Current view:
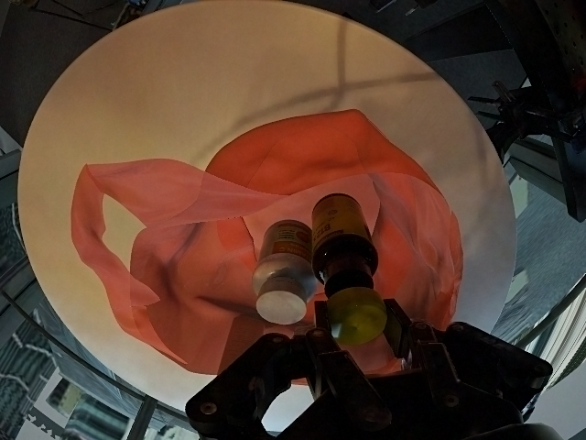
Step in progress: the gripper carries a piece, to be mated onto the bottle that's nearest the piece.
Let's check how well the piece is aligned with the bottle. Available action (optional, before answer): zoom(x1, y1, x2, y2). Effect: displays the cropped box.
zoom(280, 250, 400, 370)
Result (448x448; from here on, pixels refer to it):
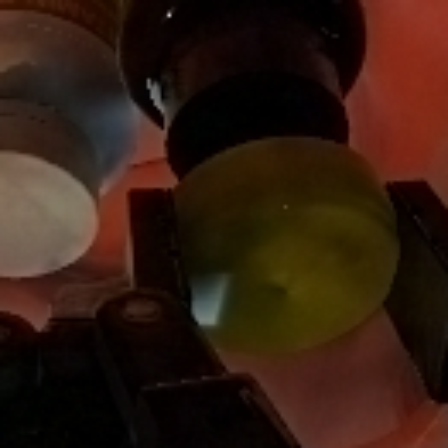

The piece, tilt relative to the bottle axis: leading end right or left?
left

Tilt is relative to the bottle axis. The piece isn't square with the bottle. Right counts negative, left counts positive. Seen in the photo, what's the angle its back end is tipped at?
-3°

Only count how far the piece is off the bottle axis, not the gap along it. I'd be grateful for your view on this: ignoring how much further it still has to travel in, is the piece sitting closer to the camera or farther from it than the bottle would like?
farther

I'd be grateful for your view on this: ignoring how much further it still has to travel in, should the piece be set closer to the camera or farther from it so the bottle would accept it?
closer

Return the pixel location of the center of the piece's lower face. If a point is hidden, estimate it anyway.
(272, 223)

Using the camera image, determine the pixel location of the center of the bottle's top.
(258, 143)

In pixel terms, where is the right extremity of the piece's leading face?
(385, 198)

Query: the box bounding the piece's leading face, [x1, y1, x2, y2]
[155, 136, 385, 298]

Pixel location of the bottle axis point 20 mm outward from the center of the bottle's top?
(270, 226)

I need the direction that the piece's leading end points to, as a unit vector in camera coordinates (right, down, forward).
[0.01, -0.45, 0.89]

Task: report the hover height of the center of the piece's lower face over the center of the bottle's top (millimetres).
13.0

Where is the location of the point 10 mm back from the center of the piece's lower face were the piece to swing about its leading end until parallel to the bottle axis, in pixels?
(278, 267)

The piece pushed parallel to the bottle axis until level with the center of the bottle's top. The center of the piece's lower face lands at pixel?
(264, 171)

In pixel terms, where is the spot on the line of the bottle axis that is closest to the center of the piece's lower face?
(265, 195)
